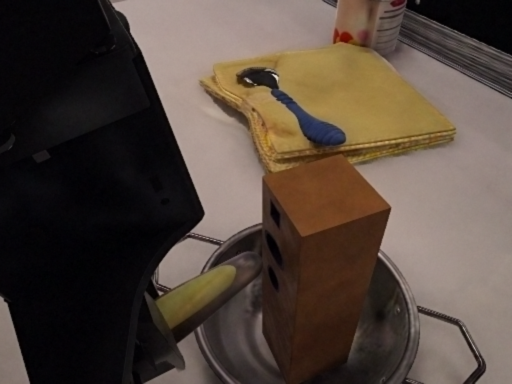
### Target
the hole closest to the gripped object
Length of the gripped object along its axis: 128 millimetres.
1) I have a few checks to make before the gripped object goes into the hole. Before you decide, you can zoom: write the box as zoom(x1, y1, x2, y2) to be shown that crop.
zoom(170, 180, 370, 380)
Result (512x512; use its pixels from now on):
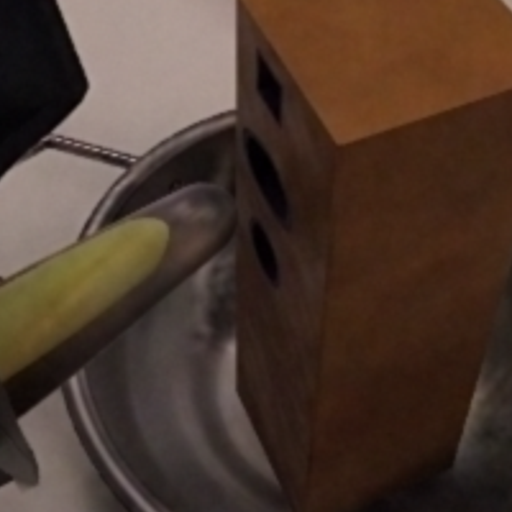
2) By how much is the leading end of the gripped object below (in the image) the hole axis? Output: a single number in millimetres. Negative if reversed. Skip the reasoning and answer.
1.3
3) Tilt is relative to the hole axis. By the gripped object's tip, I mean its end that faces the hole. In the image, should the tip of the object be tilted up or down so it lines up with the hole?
down
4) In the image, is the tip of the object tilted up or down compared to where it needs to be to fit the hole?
up
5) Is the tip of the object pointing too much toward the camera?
Yes
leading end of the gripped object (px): (234, 198)
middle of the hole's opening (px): (266, 176)
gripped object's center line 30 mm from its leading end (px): (48, 315)
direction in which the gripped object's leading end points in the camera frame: [0.85, -0.53, 0.02]
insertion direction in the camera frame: [0.92, -0.27, 0.28]
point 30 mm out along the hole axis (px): (55, 247)
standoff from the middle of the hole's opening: 4.9 mm
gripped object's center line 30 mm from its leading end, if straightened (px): (21, 269)
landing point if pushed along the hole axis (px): (266, 187)
